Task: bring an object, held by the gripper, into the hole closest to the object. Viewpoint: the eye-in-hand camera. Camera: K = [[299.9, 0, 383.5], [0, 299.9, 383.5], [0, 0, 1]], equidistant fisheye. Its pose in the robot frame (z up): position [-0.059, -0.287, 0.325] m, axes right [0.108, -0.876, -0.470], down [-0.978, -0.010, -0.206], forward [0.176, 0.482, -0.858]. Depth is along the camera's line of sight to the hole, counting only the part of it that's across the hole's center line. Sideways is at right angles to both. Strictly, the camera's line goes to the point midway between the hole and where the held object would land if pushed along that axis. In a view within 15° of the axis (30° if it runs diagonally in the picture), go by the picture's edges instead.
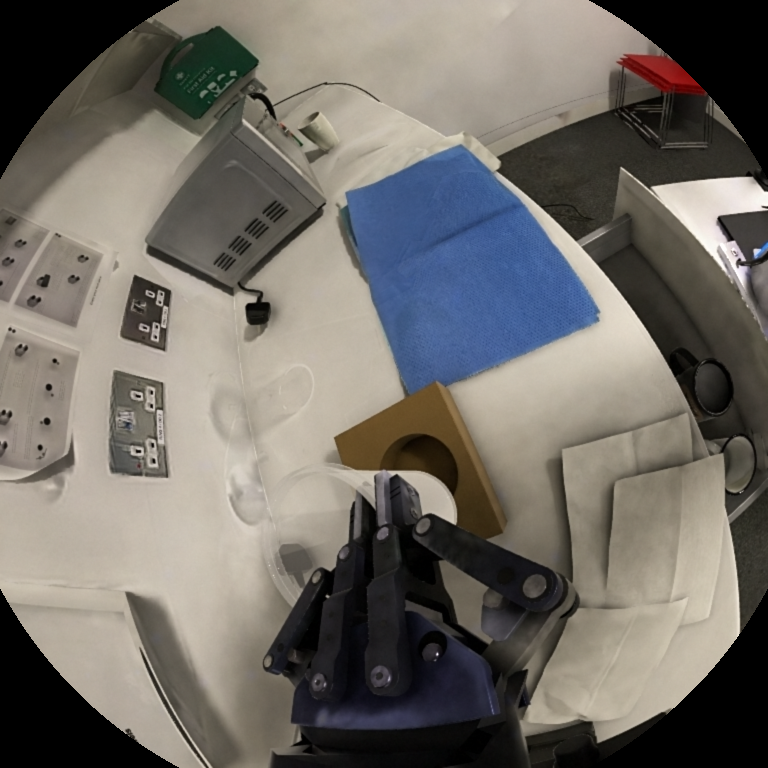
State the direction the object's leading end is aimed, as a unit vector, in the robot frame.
[0.01, 0.00, -1.00]
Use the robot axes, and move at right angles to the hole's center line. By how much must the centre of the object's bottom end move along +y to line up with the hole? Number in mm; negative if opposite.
+13.0
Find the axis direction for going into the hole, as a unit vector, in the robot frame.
[0.00, 0.00, -1.00]
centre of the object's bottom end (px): x=414, y=513
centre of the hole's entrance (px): x=416, y=475
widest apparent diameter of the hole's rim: 84 px
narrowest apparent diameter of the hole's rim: 78 px
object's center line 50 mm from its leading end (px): x=388, y=526
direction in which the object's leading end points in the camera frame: [0.47, 0.20, 0.86]
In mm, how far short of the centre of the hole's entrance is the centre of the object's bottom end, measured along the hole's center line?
Can't tell exactly at this size: about 4 to 35 mm. A closer look would help.
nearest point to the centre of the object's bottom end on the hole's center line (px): x=405, y=477
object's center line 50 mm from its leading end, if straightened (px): x=388, y=525
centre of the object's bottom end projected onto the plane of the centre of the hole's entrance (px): x=425, y=508
